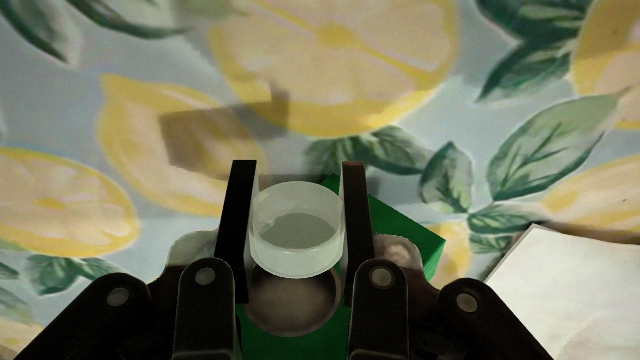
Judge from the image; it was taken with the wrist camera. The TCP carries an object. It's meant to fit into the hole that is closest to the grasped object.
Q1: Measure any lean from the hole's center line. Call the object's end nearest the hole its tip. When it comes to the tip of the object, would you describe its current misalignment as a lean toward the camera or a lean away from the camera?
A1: Toward

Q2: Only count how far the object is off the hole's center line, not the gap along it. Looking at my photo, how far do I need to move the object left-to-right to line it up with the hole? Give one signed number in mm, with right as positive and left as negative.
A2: -2.6 mm

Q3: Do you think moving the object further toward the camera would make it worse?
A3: Yes

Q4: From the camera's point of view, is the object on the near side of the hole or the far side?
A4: The near side.
